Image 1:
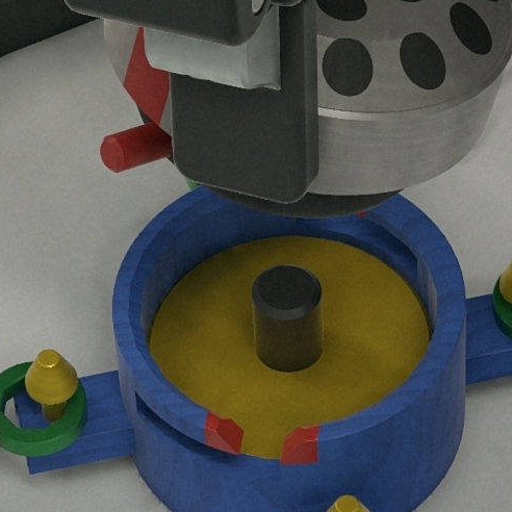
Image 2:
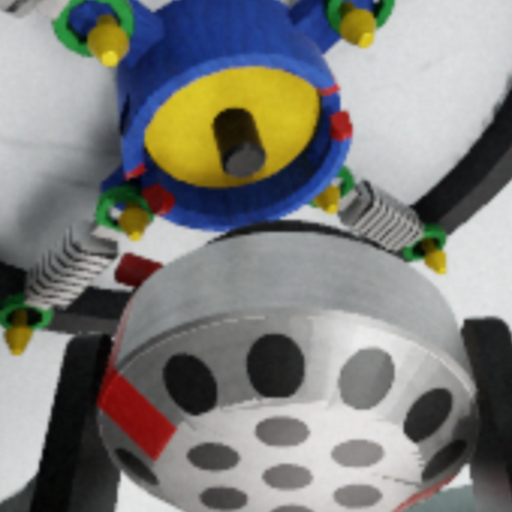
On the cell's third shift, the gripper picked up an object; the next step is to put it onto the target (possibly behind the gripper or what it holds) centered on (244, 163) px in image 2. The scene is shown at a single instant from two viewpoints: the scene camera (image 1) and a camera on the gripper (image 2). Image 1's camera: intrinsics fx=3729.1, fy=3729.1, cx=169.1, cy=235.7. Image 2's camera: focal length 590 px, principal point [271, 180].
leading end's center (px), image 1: [279, 118]
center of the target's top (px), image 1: [286, 287]
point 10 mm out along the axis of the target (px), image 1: [284, 250]
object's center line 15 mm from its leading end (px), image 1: [301, 48]
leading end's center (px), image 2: [287, 307]
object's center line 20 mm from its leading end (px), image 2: [287, 392]
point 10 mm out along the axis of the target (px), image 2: [253, 191]
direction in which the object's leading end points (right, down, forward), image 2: [0.02, -0.58, 0.81]
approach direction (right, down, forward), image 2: [-0.23, -0.69, 0.68]
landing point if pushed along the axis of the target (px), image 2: [244, 163]
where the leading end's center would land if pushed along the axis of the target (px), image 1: [287, 287]

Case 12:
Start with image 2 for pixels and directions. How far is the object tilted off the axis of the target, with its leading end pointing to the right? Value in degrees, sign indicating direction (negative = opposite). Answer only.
12

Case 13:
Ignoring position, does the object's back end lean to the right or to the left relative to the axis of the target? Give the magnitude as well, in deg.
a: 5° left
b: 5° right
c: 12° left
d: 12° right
c

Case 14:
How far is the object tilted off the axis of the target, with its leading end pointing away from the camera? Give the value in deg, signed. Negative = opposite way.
12

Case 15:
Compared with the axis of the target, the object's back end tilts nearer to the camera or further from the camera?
nearer

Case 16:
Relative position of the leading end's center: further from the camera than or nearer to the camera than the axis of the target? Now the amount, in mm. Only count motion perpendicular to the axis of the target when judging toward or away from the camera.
0 mm
